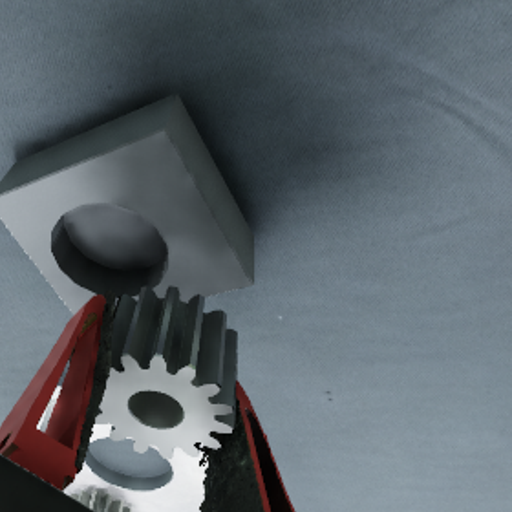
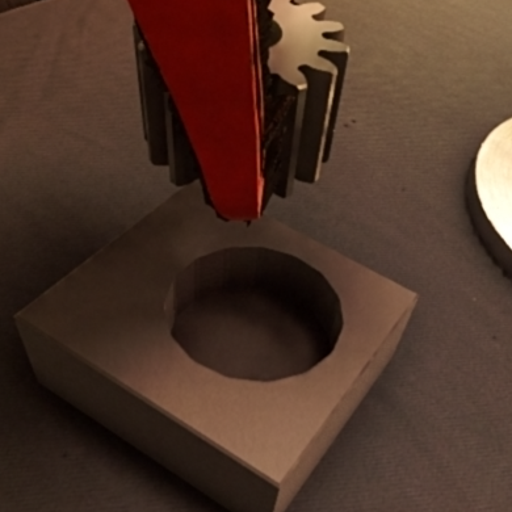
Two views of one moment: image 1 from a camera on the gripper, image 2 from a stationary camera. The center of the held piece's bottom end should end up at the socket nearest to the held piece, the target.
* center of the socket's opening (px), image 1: (108, 253)
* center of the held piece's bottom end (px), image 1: (169, 336)
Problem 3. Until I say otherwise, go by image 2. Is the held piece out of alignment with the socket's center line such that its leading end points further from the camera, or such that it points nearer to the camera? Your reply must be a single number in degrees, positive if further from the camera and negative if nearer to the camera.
2
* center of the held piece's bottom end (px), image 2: (238, 143)
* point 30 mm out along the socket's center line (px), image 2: (267, 209)
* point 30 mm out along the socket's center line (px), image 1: (85, 317)
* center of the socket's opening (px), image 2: (255, 308)
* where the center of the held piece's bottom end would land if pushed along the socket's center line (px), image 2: (232, 233)
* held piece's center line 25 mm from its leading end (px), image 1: (155, 409)
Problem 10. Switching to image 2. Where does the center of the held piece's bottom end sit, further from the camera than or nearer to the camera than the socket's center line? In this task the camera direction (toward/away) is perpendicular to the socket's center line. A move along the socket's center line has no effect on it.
further
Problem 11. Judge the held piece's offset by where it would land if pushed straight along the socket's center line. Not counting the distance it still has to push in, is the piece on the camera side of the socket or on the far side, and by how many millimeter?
On the far side, 26 mm.
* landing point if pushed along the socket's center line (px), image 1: (180, 275)
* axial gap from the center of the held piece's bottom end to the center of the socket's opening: 27 mm
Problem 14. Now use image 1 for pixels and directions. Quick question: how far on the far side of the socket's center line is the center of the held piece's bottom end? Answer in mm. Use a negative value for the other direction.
1
